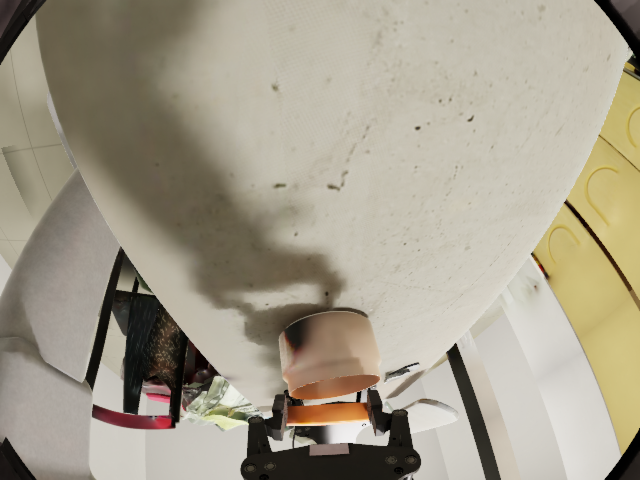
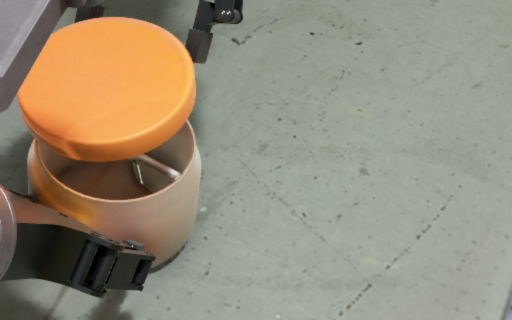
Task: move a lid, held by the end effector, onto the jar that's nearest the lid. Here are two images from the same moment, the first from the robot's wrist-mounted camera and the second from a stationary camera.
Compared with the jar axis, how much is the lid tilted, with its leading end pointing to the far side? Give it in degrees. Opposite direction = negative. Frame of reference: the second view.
2
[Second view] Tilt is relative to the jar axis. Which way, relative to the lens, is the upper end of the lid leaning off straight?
Toward the lens
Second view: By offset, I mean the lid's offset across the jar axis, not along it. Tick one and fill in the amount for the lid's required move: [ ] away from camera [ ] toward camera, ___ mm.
Toward camera, 15 mm
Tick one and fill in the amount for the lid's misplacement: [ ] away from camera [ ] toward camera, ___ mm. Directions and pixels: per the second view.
Away from camera, 15 mm
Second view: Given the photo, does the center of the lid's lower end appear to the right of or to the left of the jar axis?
left
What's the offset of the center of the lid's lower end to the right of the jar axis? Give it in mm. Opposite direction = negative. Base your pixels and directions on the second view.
-5
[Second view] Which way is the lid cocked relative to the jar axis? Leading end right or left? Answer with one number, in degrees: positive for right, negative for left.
8
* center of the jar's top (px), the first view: x=335, y=388
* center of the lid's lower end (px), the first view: x=327, y=408
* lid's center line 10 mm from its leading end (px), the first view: x=327, y=419
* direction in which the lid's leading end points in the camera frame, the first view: [-0.05, -0.79, 0.61]
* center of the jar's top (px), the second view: x=116, y=141
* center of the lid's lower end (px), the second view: x=108, y=94
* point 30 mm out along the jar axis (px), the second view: x=117, y=100
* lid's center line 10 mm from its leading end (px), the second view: x=105, y=80
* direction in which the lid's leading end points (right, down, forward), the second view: [0.01, 0.64, 0.77]
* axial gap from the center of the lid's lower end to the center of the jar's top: 19 mm
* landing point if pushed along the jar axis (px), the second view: x=107, y=119
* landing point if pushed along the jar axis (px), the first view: x=323, y=387
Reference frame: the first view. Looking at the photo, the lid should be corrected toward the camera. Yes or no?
No
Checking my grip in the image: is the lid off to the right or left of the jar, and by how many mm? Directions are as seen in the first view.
Left, 10 mm
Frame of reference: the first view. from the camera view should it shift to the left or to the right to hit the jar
to the right
